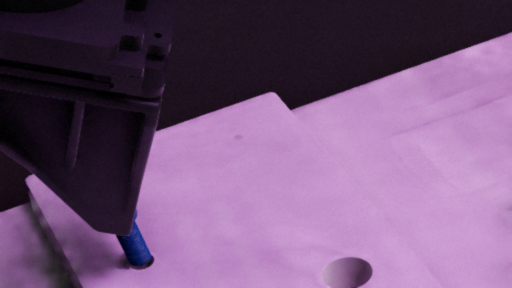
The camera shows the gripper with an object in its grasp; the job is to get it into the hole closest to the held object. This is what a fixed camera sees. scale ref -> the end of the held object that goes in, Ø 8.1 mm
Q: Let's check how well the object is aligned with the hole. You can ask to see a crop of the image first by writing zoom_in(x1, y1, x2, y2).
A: zoom_in(80, 188, 180, 288)
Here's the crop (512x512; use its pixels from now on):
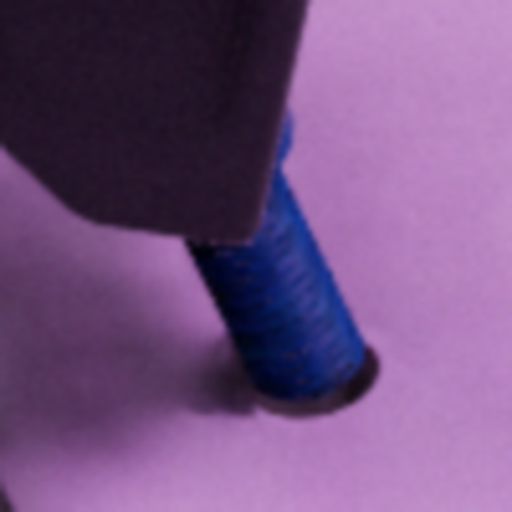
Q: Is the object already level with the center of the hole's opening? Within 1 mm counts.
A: Yes
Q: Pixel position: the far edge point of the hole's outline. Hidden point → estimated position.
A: (305, 336)
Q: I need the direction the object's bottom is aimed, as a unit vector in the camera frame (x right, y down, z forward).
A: [0.29, 0.74, 0.61]
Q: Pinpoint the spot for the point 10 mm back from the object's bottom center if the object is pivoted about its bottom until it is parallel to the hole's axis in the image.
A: (282, 249)
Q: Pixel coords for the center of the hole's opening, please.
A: (314, 374)
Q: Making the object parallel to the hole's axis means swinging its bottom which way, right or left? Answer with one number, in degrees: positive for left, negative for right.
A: +10
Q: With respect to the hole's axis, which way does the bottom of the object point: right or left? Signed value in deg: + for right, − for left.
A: +10
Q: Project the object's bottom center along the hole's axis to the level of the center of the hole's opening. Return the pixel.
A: (311, 373)
